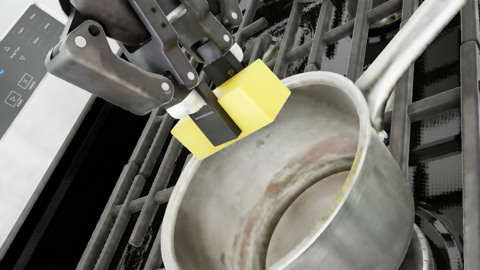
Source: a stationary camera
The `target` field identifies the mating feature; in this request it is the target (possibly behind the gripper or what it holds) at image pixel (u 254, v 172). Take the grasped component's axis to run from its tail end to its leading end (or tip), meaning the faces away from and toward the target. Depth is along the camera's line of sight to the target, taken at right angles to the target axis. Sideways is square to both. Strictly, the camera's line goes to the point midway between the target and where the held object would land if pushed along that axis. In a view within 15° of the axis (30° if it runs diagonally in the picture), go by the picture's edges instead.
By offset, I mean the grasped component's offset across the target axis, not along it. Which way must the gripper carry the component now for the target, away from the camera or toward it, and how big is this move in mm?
Toward the camera, 22.6 mm.
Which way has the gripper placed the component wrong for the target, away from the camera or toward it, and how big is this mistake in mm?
Away from the camera, 22.6 mm.
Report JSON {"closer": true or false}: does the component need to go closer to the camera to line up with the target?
{"closer": true}
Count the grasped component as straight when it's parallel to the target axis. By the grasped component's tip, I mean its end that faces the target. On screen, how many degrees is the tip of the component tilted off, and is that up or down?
4°, down
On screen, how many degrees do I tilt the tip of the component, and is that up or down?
4°, up
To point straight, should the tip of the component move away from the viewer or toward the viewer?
away
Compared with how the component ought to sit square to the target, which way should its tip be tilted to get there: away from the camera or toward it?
Away from the camera
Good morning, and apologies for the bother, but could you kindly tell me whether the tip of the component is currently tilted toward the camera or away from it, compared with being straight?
Toward
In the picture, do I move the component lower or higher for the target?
Move it lower in the picture.
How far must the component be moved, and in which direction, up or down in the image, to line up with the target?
15.3 mm down
